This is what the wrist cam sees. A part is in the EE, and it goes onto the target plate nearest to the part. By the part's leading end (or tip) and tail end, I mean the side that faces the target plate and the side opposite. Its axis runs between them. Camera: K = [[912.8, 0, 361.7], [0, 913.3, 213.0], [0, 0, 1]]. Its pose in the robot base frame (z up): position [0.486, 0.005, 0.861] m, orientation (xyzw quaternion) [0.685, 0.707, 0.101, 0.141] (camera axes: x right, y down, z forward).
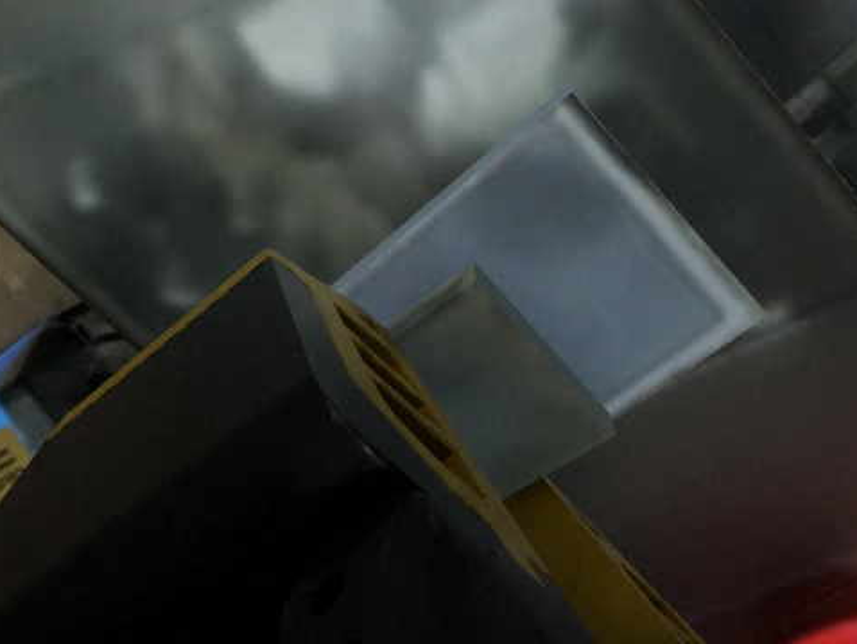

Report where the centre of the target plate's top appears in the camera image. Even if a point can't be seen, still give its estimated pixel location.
(400, 412)
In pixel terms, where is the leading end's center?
(394, 438)
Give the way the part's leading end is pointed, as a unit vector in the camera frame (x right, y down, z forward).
[0.07, -0.47, 0.88]
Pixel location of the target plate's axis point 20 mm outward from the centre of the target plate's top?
(396, 495)
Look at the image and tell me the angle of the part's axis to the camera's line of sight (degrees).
42°
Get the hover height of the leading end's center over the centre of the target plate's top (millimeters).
6.6 mm
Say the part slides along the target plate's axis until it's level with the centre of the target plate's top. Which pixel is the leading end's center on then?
(395, 413)
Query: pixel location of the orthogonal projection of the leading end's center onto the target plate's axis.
(399, 437)
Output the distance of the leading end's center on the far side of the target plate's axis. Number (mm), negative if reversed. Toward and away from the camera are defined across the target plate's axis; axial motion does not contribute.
0.2
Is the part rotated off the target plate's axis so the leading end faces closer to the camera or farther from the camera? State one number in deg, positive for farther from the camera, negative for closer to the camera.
-8
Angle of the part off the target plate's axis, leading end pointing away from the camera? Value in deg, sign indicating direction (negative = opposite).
-8
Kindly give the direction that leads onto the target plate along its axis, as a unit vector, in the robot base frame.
[0.00, 0.00, -1.00]
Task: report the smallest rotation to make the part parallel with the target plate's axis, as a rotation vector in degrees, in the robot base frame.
[-1, -8, 0]
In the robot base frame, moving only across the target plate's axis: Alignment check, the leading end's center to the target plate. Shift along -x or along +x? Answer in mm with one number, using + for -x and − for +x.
0.2
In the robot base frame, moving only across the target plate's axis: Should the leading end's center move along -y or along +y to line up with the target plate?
+y
